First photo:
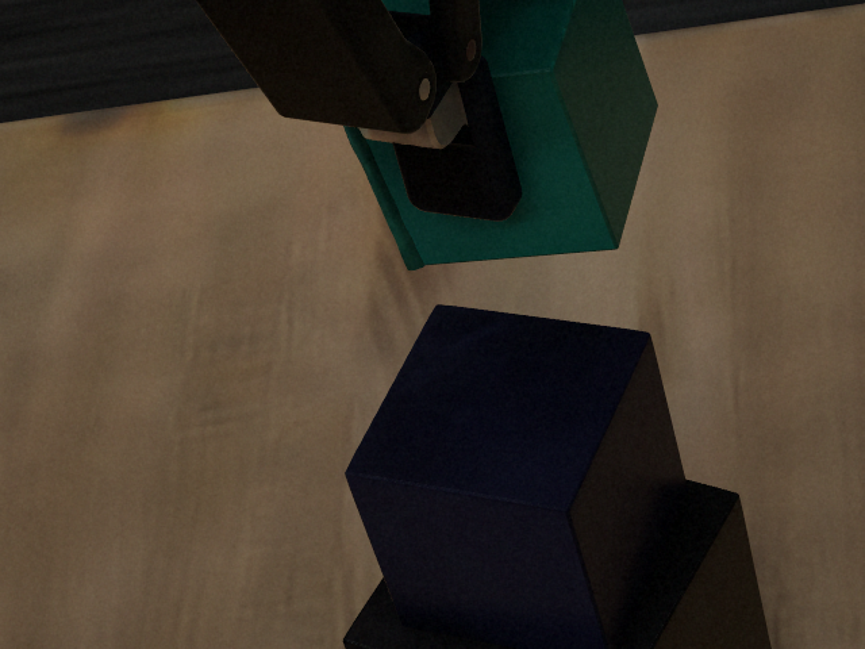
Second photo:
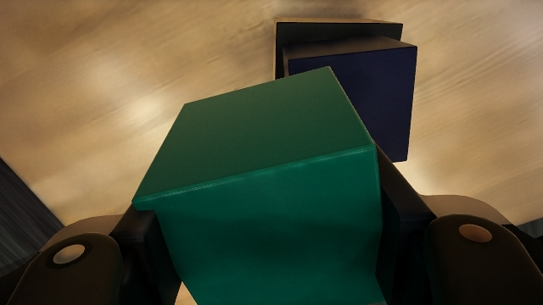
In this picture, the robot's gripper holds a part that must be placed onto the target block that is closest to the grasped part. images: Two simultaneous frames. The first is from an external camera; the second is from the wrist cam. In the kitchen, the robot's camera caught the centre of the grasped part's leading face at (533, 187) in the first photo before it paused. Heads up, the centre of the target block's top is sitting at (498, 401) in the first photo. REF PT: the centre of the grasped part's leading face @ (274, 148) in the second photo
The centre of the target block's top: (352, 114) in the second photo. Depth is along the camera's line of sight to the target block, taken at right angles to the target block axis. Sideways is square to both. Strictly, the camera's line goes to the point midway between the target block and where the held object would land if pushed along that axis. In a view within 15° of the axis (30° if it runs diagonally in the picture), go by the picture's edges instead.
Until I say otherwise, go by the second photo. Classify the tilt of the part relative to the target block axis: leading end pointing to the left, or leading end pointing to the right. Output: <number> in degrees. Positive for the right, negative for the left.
3
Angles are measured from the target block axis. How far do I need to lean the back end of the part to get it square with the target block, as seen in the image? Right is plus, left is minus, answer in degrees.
3°
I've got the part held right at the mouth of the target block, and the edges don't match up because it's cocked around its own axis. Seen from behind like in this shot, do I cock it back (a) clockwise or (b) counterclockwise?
a
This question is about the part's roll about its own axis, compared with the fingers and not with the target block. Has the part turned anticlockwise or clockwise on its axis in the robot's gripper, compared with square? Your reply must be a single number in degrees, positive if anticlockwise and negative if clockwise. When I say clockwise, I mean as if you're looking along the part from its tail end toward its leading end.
11
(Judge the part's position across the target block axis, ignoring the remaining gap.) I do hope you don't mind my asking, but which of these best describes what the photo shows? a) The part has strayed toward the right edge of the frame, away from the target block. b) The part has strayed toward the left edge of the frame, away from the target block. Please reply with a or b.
b
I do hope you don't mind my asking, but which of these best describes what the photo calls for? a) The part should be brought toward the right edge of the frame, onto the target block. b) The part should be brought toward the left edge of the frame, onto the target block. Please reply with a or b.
a
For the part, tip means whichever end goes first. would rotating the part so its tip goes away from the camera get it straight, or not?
yes
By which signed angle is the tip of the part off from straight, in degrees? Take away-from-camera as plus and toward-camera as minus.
-6°
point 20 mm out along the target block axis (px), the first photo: (477, 332)
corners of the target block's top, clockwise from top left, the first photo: (434, 301), (652, 329), (568, 512), (340, 473)
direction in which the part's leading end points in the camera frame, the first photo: [0.32, 0.72, 0.62]
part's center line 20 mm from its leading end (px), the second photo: (276, 186)
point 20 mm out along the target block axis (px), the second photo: (366, 132)
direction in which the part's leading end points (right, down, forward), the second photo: [-0.02, -0.53, 0.85]
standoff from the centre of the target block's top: 29.3 mm
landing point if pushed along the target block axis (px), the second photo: (273, 119)
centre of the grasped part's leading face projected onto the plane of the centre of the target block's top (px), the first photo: (560, 290)
